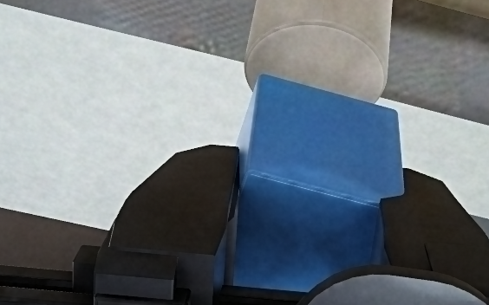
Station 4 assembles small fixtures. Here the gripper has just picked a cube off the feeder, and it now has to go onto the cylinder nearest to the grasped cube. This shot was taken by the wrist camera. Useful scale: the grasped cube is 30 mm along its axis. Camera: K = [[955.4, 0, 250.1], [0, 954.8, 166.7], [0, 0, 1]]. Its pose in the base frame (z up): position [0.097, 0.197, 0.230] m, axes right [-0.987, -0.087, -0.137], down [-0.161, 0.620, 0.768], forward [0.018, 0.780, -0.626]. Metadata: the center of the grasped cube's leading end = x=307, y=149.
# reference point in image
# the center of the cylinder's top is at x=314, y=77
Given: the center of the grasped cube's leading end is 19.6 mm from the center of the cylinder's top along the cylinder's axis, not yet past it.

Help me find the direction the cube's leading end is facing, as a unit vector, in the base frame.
[0.04, 0.24, -0.97]
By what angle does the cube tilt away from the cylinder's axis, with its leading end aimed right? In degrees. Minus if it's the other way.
-3
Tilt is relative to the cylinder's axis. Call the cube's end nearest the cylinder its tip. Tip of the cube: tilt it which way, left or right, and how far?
3° to the right
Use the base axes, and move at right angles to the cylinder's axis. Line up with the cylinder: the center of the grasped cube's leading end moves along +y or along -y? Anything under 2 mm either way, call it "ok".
ok
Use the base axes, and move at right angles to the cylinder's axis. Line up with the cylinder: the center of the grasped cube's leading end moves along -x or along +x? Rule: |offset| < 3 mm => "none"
none
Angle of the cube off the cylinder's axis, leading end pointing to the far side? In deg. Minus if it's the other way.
14
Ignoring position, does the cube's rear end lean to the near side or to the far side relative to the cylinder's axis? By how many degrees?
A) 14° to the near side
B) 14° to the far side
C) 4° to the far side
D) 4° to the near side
A
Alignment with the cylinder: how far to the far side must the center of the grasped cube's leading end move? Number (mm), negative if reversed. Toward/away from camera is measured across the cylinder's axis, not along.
0
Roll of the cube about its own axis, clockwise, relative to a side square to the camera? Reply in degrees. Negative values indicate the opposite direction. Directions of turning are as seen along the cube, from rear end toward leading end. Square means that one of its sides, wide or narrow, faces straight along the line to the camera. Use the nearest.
15
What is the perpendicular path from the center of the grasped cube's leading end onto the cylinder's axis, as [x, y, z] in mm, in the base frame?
[0.5, 0.1, 0.0]
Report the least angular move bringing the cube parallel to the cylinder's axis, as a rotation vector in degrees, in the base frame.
[-14, 2, 0]
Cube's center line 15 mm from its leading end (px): x=304, y=198
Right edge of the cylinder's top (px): x=386, y=86
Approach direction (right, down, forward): [0.14, -0.77, 0.63]
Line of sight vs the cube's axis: 36°
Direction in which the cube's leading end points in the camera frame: [0.08, -0.60, 0.79]
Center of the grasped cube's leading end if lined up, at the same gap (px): x=304, y=149
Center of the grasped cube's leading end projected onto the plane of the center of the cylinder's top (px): x=316, y=77
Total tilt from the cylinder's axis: 14°
